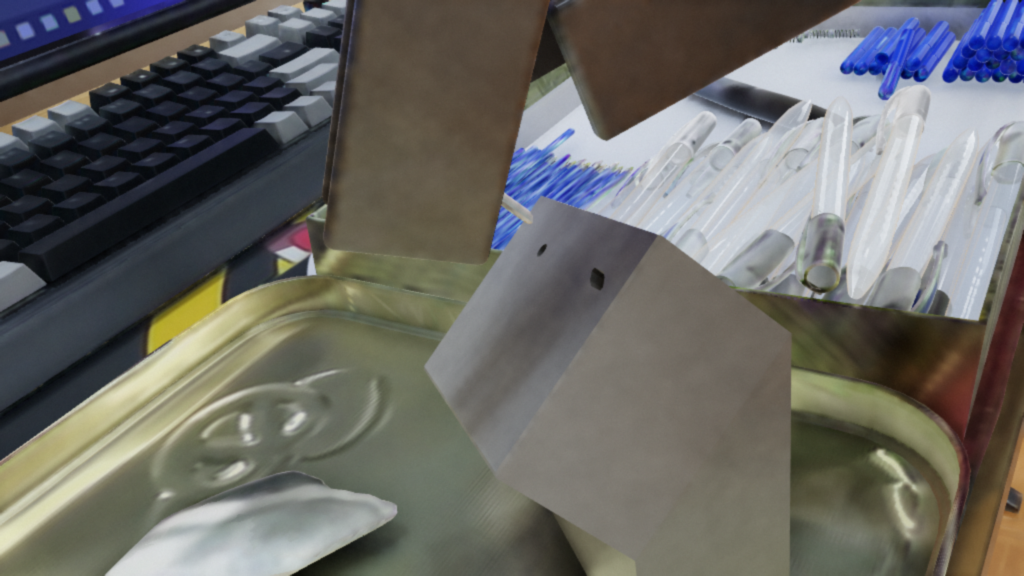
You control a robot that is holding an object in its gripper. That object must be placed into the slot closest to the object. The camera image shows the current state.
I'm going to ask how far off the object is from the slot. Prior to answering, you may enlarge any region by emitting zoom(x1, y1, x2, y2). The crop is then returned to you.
zoom(470, 130, 650, 310)
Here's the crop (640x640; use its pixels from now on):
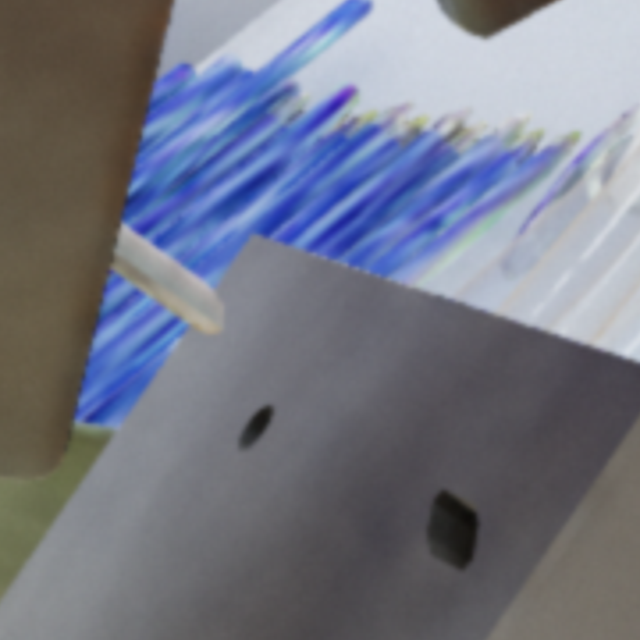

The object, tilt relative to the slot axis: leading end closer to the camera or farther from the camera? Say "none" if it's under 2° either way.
none
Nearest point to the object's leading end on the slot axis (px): (194, 345)

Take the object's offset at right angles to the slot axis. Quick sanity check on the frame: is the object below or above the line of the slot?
Above

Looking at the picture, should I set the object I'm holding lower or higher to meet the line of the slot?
lower
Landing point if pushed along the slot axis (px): (473, 501)
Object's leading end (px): (215, 317)
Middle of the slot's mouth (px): (452, 529)
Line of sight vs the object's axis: 73°
